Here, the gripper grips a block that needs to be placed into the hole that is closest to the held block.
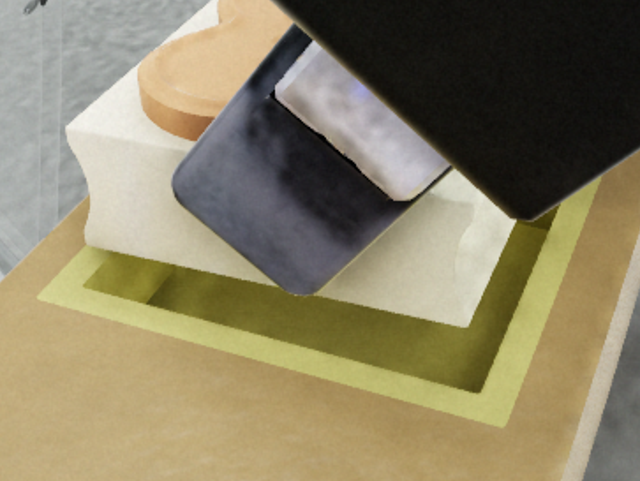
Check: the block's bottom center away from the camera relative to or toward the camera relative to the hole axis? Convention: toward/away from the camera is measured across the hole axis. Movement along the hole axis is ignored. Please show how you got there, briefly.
Bottom at (341,180), hole at (350,219)
Gap along the axis ≈ 1.9 mm
Pushed straight in, it lands at (341,191)
Its miss has a component of 27.5 px away from the camera
Scale that way ≈ 4.19 px/mm
Offset = 27.5 / 4.19 = 6.6 mm
Final answer: Away
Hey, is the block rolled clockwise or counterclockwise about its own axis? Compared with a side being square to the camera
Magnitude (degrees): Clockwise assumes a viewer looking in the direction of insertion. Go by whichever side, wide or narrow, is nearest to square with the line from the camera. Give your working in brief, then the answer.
Across its bottom, its midline runs from (178,149) to (520,213)
Square to the camera, that would run from (158,184) to (523,175)
So it's rolled about 22° clockwise
Final answer: Clockwise, 22°
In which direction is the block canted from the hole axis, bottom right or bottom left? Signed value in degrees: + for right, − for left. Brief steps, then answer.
Bottom at (341,180)
10 mm back along its center line: (340,117)
If it were straight, that would be at (342,118)
The difference has a component of 2.1 px left
At about 7.47 px/mm, that's 2.1 / 7.47 = 0.3 mm
Its back end leans asin(0.3 / 10) = 2° that way, so its bottom points right
Final answer: 2
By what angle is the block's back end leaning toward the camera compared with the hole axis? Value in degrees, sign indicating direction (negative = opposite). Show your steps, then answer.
If it were straight, the block would be seen about 56° from end-on
It's seen about 58° from end-on
Its back end leans 58 - 56 = 2° away from the camera, so its bottom points toward the camera
Final answer: -2
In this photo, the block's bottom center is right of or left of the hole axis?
Left
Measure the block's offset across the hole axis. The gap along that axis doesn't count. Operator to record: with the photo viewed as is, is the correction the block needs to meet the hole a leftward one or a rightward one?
Rightward
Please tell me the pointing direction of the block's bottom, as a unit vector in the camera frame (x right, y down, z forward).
[0.00, 0.83, 0.56]
